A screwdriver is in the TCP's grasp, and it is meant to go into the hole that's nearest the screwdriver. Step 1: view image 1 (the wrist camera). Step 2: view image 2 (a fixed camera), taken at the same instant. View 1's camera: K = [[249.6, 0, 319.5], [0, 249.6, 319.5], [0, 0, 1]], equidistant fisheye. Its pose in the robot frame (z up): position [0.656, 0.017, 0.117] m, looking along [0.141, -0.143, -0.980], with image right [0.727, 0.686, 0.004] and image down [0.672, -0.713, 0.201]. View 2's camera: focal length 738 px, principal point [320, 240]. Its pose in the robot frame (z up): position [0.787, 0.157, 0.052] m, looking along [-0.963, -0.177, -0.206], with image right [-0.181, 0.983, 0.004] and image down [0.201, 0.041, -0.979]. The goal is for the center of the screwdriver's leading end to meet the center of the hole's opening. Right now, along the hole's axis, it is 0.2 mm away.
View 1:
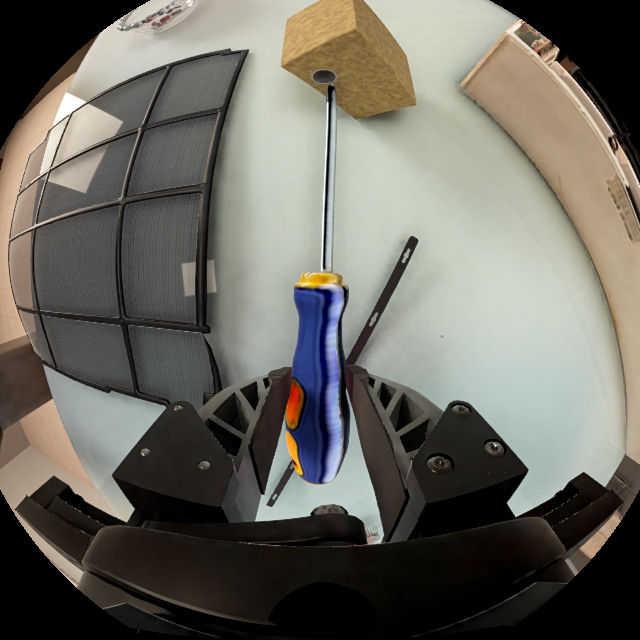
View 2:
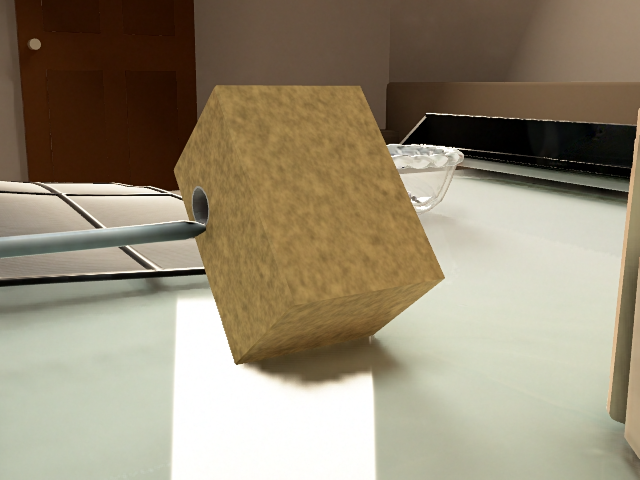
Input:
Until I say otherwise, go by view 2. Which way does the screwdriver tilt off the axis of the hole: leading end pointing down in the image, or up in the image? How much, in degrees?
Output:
Down, 1 deg

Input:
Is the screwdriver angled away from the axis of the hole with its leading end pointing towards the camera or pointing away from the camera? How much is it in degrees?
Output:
Towards, 2 deg

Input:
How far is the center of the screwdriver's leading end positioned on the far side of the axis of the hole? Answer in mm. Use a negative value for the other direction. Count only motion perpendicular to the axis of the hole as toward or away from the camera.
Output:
-2.4

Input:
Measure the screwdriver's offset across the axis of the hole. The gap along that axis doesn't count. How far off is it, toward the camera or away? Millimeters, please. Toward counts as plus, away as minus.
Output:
+2.4 mm
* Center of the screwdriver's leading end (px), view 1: [331, 84]
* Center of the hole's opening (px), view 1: [324, 76]
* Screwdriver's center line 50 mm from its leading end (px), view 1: [328, 166]
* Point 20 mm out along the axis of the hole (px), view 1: [324, 105]
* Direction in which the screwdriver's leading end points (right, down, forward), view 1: [0.03, -0.98, -0.19]
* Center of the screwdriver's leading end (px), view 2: [205, 228]
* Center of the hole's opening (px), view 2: [200, 206]
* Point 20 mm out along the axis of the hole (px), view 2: [130, 213]
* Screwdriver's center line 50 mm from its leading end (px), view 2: [12, 246]
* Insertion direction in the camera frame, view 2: [0.84, -0.11, 0.53]
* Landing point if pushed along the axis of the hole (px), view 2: [206, 227]
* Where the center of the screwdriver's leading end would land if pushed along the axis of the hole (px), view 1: [331, 83]
